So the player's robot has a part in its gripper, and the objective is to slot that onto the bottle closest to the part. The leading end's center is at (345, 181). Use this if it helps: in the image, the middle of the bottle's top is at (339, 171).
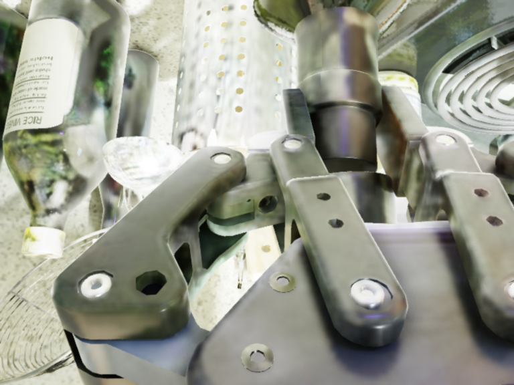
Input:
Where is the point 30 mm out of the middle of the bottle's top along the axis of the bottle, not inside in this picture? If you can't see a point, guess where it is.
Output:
(341, 262)
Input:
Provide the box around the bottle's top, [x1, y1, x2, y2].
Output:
[302, 157, 377, 183]
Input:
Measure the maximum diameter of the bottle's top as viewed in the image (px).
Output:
75
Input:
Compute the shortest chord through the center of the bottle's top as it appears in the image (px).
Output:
26
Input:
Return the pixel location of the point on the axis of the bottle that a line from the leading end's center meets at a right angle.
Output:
(339, 181)
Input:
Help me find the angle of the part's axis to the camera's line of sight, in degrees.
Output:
78
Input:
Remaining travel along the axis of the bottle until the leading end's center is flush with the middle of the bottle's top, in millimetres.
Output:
3.5 mm
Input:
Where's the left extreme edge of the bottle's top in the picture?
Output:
(301, 172)
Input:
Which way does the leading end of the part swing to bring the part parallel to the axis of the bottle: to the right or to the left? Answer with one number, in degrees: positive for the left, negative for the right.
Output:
-2
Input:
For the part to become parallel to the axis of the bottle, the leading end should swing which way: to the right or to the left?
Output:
right
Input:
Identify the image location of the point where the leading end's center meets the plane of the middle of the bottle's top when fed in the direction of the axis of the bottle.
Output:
(345, 171)
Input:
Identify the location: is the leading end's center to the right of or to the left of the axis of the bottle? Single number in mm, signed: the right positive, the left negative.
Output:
2.0
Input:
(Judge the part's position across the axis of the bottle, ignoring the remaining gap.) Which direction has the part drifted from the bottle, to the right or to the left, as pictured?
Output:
It has drifted to the right.
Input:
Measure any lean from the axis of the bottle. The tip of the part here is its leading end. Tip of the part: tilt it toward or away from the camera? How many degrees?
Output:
Away, 7°
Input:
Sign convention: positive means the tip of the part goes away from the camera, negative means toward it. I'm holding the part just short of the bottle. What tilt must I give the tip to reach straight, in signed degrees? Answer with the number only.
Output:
7
